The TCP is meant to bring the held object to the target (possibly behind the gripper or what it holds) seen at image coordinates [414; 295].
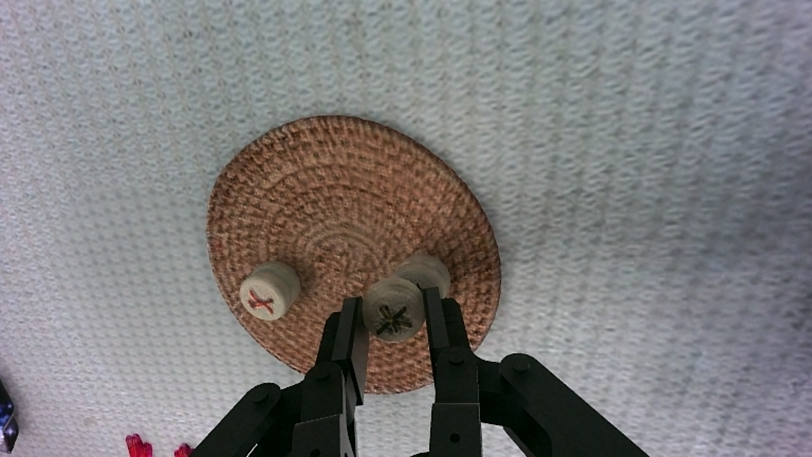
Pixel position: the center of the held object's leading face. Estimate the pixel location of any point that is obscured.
(394, 305)
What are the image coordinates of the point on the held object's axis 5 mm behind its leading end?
(394, 310)
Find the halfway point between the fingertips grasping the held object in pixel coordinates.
(394, 320)
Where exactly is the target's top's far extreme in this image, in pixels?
(406, 316)
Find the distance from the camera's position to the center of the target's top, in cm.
18.9 cm
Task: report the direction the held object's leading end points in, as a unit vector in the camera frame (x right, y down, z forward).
[0.01, -0.20, 0.98]
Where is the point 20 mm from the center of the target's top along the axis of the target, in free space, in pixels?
(405, 321)
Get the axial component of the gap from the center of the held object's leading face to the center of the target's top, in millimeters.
14.2
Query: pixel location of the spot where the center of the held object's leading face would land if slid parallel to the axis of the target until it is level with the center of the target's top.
(402, 287)
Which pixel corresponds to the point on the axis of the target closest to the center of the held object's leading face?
(408, 313)
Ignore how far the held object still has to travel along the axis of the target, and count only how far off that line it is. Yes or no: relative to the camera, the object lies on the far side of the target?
No
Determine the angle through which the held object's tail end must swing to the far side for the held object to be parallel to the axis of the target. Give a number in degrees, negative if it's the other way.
15
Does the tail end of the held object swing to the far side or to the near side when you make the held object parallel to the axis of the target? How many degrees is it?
15° to the far side
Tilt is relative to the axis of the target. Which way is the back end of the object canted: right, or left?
It's canted right.
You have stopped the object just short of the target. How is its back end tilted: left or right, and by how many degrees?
Right, 7°
